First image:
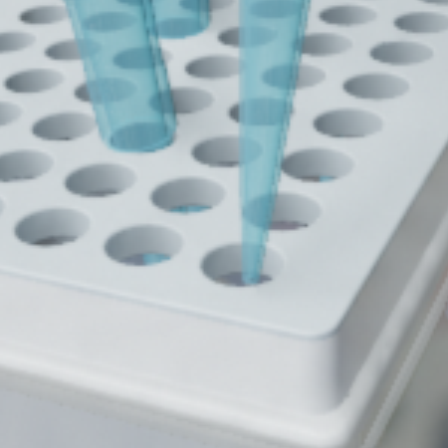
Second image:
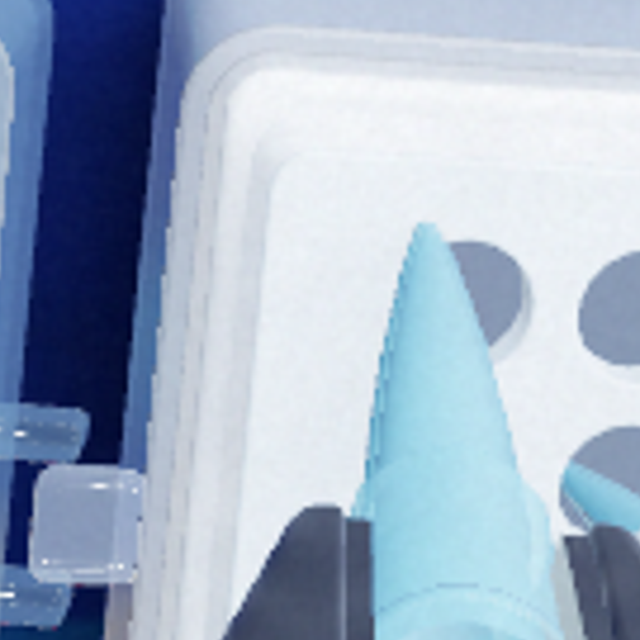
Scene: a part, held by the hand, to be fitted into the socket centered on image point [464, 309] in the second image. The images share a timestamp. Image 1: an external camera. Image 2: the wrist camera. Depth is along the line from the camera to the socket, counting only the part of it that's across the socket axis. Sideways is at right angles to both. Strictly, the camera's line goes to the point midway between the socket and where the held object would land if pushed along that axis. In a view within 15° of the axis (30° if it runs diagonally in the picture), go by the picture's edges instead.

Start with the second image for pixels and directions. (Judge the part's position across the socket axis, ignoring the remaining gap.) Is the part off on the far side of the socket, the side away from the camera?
No
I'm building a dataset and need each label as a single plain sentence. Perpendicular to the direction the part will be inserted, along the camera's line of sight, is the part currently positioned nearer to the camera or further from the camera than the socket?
It is positioned nearer to the camera.
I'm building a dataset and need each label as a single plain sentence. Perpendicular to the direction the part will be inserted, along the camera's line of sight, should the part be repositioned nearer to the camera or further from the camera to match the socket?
It should be repositioned further from the camera.
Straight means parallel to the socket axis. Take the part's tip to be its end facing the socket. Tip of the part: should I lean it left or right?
Left.
